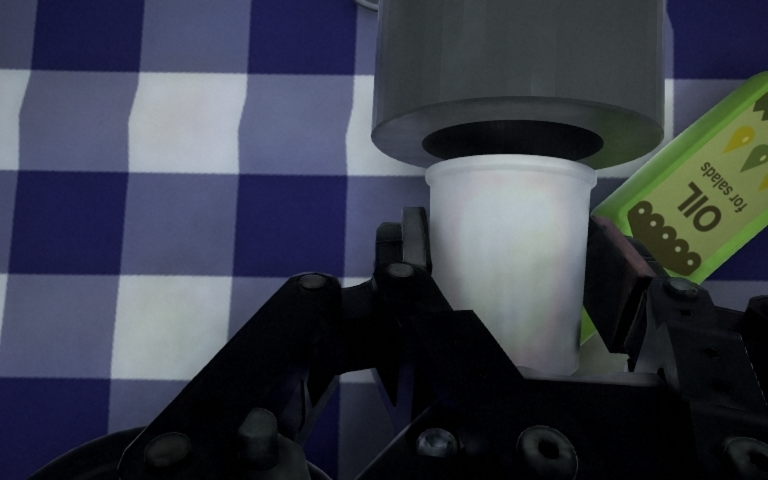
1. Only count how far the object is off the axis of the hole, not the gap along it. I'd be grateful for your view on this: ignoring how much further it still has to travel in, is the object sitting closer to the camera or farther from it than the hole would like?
farther
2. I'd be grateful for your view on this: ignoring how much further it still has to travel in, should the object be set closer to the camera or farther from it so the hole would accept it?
closer
